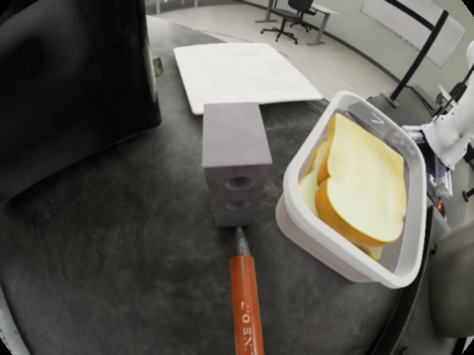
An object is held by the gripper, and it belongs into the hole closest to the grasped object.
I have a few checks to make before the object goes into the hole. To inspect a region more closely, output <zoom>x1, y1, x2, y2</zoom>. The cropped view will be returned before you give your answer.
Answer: <zoom>180, 180, 290, 290</zoom>
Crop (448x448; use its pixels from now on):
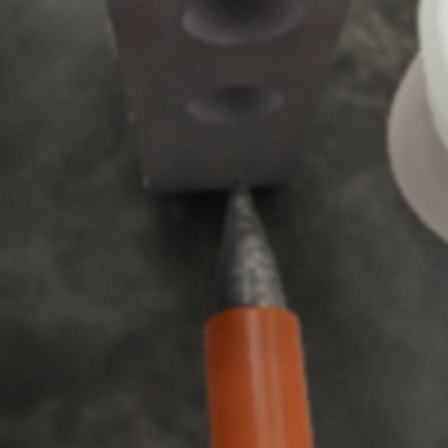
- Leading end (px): (238,179)
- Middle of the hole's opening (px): (235,105)
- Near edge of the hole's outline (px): (233,86)
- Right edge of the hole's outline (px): (283,100)
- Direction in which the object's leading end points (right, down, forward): [-0.07, -0.70, 0.71]
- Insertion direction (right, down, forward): [-0.09, -0.87, 0.49]
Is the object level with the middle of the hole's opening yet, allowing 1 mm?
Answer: No
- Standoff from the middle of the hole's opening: 11.5 mm
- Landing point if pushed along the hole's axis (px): (231,105)
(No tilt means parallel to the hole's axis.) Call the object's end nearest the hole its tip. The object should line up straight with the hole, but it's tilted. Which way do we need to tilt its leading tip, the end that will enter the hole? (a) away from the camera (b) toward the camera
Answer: b
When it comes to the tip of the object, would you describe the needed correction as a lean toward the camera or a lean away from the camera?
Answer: Toward
